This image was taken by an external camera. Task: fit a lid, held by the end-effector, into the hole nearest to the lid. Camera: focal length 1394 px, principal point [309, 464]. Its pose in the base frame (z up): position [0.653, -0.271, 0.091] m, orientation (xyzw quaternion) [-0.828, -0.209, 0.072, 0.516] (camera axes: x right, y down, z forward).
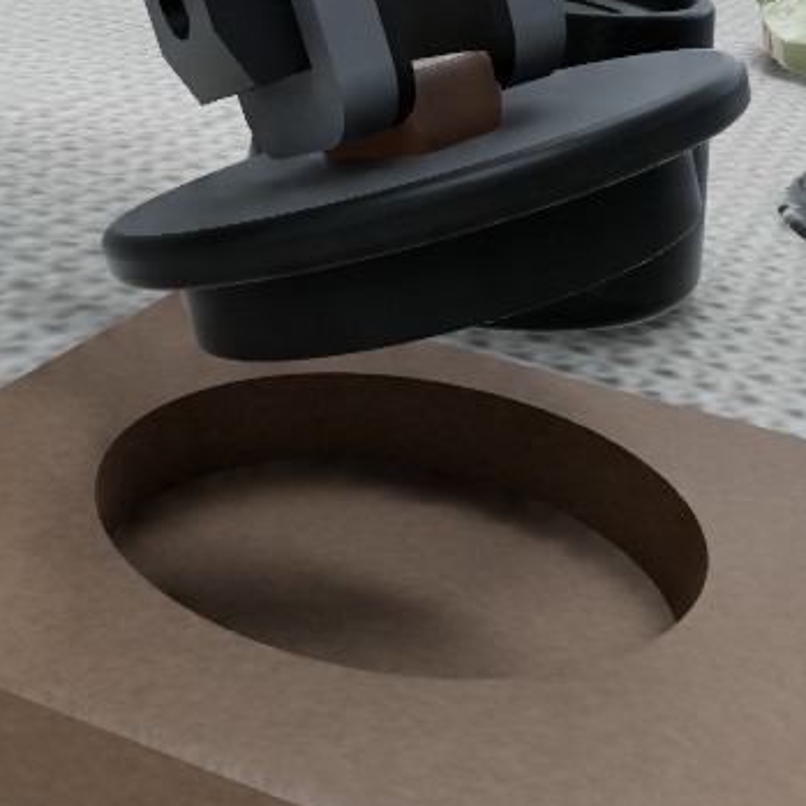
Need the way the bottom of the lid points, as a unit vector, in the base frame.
[0.39, 0.02, -0.92]
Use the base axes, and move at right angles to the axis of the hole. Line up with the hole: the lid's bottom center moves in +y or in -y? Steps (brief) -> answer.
Move right ≈ -0.8 mm, along [0.95, 0.30, 0.00]
Move away from the camera ≈ -2.7 mm, along [-0.30, 0.95, 0.00]
y: -0.8 × 0.3 + -2.7 × 0.95 = -2.8 mm
=> -y
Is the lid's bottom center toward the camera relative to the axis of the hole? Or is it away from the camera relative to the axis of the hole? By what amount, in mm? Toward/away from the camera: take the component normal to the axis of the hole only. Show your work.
Bottom at [442, 270], hole at [401, 497]
Gap along the axis ≈ 23.1 mm
Pushed straight in, it lands at [410, 485]
Its miss has a component of 12.6 px away from the camera
Scale that way ≈ 4.64 px/mm
Offset = 12.6 / 4.64 = 2.7 mm
=> 2.7 mm away
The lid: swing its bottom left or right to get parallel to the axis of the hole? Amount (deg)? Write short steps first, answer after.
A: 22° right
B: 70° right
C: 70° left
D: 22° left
Bottom at [442, 270]
10 mm back along its center line: [415, 166]
If it were straight, that would be at [457, 166]
The difference has a component of 41.6 px left
At about 10.98 px/mm, that's 41.6 / 10.98 = 3.8 mm
Its tail end leans asin(3.8 / 10) = 22° that way, so its bottom points right
=> D
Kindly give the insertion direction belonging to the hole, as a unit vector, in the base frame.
[0.00, 0.00, -1.00]
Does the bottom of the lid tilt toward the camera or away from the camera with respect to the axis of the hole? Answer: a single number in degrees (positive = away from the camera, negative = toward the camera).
-6
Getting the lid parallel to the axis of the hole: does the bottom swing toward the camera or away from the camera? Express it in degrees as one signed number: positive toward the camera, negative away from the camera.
-6
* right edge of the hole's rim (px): [706, 542]
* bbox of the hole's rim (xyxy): [94, 372, 706, 679]
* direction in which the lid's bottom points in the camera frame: [0.27, 0.91, 0.31]
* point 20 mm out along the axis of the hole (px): [428, 309]
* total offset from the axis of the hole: 2.8 mm
